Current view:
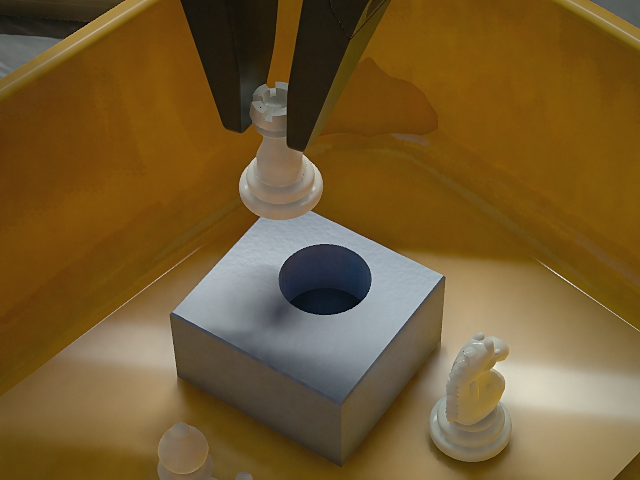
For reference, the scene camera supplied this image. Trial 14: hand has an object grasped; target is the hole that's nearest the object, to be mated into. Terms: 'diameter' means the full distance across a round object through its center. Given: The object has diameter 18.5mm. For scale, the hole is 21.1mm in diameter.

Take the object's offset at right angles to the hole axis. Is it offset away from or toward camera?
Away
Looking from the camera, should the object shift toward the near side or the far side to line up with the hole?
Near side
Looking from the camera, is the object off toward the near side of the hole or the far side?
Far side
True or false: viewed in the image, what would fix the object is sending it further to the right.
True
